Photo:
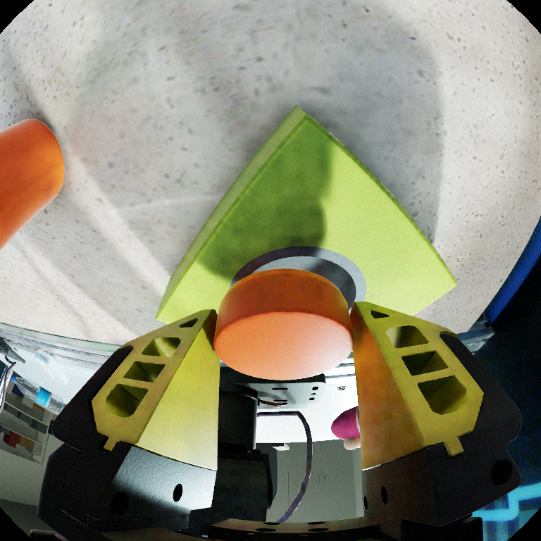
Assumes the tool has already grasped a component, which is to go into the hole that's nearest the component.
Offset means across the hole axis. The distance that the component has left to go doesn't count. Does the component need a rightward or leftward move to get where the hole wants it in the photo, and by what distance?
Rightward, 6.5 mm
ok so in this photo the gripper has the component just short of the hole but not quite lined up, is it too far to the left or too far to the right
too far to the left
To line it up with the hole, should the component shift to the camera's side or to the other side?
the other side
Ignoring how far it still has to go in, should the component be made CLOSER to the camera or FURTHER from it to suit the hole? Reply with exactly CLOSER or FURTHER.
FURTHER
